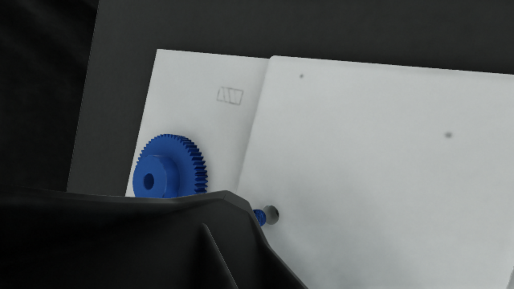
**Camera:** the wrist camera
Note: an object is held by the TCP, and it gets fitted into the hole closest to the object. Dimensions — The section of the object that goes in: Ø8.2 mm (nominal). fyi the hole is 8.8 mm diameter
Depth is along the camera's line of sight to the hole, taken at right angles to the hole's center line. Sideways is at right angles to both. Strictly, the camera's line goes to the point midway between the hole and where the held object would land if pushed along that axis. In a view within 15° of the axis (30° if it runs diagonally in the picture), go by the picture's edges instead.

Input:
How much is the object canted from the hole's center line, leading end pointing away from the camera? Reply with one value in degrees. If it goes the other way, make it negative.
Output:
4.7
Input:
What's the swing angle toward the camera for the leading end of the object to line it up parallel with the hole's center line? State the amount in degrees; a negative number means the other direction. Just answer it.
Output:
4.7
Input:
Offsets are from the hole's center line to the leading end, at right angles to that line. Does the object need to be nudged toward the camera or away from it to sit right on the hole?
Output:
Toward it
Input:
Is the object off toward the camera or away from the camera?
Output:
away from the camera
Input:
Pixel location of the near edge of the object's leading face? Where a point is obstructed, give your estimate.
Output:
(266, 215)
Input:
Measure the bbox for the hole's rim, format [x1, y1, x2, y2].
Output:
[262, 205, 278, 224]
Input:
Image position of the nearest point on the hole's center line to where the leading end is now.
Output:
(264, 216)
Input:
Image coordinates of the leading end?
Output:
(258, 217)
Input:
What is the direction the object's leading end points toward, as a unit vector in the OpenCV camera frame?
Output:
[0.47, 0.14, 0.87]
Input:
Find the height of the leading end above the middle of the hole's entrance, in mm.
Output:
5.0 mm
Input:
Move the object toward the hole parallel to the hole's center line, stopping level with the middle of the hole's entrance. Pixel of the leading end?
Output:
(263, 216)
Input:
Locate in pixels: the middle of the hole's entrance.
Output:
(270, 214)
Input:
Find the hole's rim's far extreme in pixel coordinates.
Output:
(262, 217)
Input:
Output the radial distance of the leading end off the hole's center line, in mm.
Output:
3.6 mm
